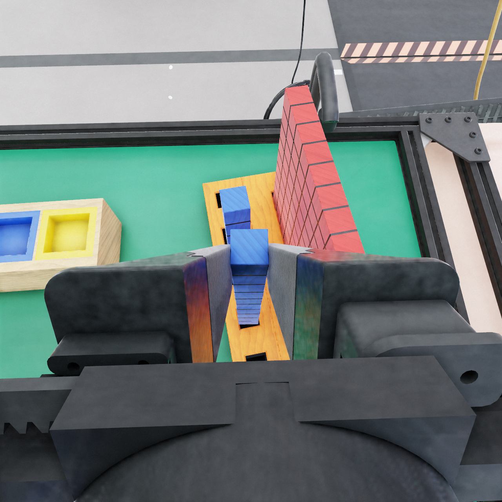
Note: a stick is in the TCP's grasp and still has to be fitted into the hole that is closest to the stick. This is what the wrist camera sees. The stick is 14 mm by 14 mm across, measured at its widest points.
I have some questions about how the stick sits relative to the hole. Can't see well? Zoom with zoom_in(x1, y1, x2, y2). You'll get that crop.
zoom_in(210, 280, 310, 380)
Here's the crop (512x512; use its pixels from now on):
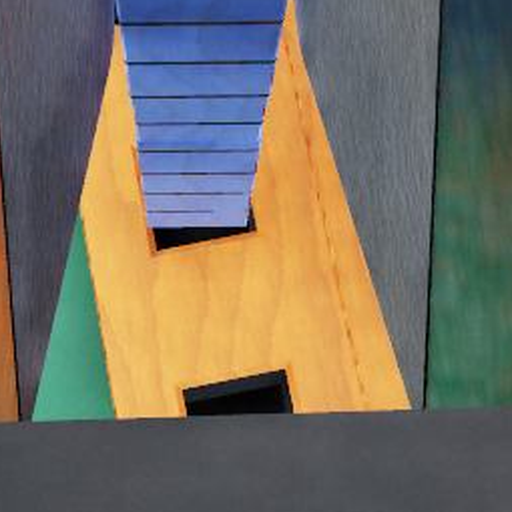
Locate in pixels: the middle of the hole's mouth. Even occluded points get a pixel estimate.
[197, 189]
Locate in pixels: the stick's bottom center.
[196, 177]
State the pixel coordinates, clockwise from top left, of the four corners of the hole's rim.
[134, 147], [239, 127], [261, 232], [154, 253]
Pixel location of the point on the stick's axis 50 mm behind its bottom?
[197, 101]
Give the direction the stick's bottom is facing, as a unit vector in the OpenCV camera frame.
[-0.01, 0.35, 0.94]
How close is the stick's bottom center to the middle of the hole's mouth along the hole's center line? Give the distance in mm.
Hard to tell from nearly end-on: roughly 0 to 23 mm. A side view would help.
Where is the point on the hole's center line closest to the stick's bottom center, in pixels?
[196, 163]
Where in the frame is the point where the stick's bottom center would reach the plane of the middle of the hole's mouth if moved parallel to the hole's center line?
[197, 203]
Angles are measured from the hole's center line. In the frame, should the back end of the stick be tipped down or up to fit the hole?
up
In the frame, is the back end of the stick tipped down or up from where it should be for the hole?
down
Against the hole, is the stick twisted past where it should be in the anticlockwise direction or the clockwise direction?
clockwise
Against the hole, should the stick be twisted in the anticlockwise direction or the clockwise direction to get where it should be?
anticlockwise
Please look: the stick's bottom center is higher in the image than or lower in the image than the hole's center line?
lower
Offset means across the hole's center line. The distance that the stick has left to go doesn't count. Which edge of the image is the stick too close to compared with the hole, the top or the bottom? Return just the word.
bottom
